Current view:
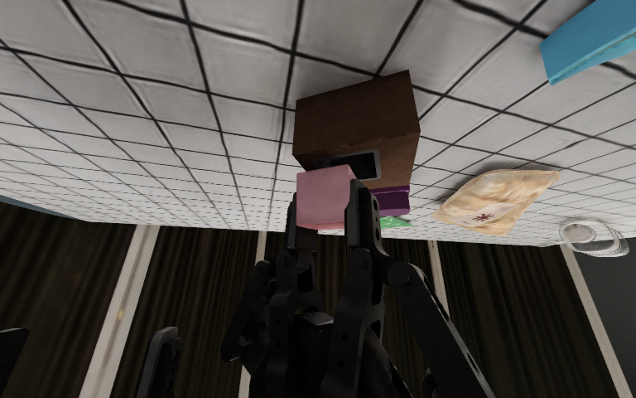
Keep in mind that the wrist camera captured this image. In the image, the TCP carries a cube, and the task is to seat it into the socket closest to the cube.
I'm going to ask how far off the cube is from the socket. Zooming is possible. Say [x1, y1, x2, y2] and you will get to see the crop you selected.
[210, 70, 410, 270]
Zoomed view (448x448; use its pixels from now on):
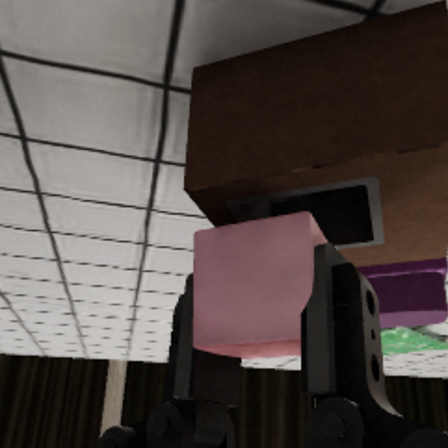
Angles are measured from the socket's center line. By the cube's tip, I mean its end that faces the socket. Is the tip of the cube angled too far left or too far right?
Too far left
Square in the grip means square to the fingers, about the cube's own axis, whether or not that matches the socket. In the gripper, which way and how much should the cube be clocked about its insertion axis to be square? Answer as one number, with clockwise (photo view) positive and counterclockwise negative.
-11°
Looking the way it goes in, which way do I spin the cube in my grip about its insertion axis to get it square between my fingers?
Counterclockwise
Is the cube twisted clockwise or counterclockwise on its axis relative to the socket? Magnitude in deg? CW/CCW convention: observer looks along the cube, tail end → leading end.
3 deg counterclockwise
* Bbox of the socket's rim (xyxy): [237, 184, 374, 253]
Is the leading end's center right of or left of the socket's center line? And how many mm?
13 mm left
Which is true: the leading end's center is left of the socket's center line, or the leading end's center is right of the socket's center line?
Left
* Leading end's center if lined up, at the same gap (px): (311, 237)
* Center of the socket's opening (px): (310, 224)
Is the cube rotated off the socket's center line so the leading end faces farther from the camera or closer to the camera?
Closer
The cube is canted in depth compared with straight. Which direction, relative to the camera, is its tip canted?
Toward the camera
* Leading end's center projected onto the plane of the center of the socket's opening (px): (267, 227)
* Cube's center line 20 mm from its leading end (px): (269, 306)
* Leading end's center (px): (267, 240)
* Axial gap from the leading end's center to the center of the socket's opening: 4 mm
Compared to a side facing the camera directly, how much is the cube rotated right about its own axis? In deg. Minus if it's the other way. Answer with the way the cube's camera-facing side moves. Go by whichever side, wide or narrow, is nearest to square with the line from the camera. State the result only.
-18
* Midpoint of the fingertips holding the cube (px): (268, 290)
